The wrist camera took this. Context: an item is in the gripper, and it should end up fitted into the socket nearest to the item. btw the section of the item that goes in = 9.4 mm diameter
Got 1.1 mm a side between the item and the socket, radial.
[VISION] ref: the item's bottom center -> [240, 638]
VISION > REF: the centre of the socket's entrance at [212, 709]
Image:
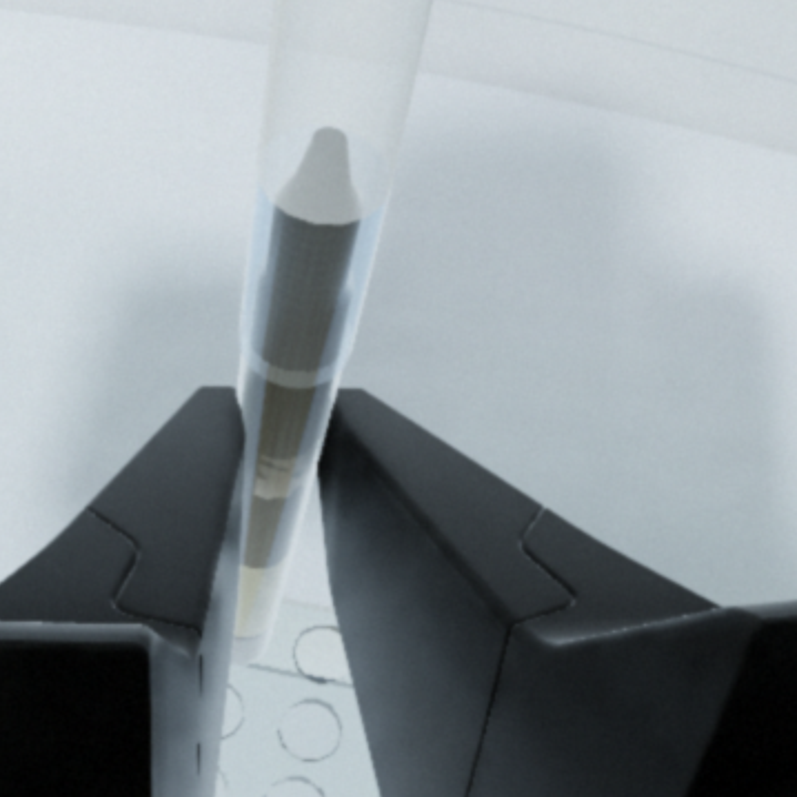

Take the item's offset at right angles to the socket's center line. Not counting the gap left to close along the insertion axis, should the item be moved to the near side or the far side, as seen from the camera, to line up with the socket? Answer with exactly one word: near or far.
near

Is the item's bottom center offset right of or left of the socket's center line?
right

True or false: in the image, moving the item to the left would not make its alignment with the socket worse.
True

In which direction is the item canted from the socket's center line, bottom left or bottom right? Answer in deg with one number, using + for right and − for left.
1

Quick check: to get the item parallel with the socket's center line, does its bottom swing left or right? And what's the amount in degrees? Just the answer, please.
1° left

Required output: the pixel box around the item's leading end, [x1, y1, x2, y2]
[211, 611, 269, 665]

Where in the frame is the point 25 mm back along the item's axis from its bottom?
[250, 583]

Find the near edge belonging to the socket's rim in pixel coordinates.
[205, 738]

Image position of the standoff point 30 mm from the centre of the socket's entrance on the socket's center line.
[220, 663]

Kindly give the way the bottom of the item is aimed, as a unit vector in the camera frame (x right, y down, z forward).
[-0.03, 0.56, 0.83]

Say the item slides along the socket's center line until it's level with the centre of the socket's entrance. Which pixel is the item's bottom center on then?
[228, 687]

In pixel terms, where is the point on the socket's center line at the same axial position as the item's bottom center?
[220, 663]
